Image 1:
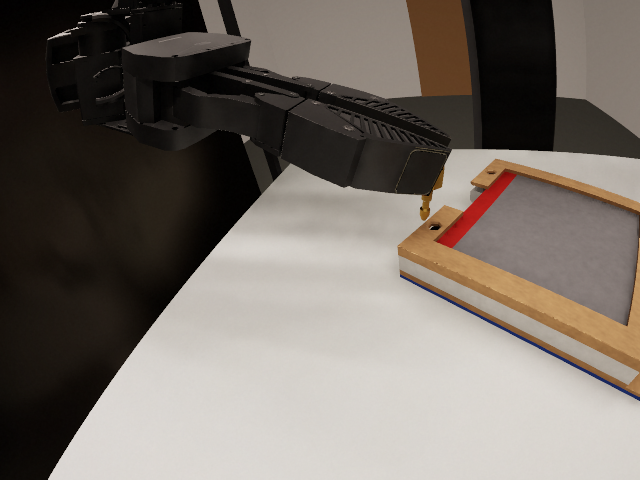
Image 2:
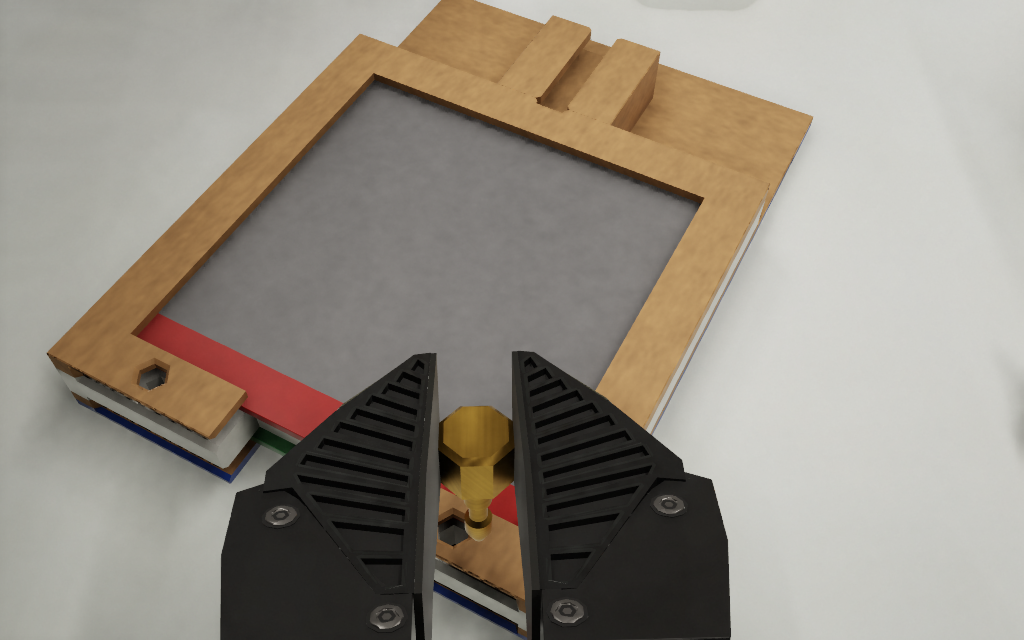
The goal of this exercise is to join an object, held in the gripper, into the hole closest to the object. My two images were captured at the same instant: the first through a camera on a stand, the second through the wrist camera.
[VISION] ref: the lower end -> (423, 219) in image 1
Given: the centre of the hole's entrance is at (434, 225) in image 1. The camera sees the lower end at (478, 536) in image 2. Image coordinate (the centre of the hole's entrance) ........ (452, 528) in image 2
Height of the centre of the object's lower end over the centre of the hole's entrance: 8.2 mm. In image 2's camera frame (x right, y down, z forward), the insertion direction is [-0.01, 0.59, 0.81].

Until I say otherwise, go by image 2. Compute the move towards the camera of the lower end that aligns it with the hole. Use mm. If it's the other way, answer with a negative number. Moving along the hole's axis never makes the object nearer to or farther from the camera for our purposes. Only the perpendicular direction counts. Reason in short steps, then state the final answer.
Image 2: lower end at (478, 536), hole at (452, 528)
Image 1: lower end at (423, 219), hole at (434, 225)
Let g be the gap along the axis, d the offset away from image 2's camera, and s the offset to the right in image 2
s ≈ 5.7 mm
In image 2 it looks -2.4 mm out along the axis: 0.41 g + 0.91 d - 0.03 s = -2.4
In image 1 it looks 3.5 mm out along the axis: 0.82 g - 0.01 d - 0.57 s = 3.5
Solving: g = 8.2 mm, d = -6.1 mm
Answer: -6.1
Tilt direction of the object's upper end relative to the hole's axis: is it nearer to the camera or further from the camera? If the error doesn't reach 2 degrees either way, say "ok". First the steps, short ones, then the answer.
If it were straight, the object would be seen about 24° from end-on
It's seen about 33° from end-on
Its upper end leans 33 - 24 = 9° further from the camera, so its lower end points nearer to the camera
Answer: further
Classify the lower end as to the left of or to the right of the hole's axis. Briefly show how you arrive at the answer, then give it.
Lower end at (478, 536), hole at (452, 528)
Gap along the axis ≈ 8.2 mm
Pushed straight in, it lands at (479, 552)
Its miss has a component of 25.1 px to the right
Scale that way ≈ 4.4 px/mm
Offset = 25.1 / 4.4 = 5.7 mm
Answer: right
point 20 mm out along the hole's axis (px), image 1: (433, 197)
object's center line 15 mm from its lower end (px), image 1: (426, 197)
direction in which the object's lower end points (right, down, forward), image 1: [0.07, 0.78, 0.62]
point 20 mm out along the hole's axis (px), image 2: (449, 488)
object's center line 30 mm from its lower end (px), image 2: (476, 452)
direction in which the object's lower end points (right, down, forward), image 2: [-0.01, 0.71, 0.70]
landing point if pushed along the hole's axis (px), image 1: (424, 231)
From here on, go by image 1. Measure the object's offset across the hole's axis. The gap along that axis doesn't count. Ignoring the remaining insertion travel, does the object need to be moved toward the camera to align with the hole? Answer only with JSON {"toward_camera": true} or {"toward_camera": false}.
{"toward_camera": false}
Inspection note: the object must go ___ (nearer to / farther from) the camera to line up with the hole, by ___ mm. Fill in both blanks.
Farther from, 5.5 mm
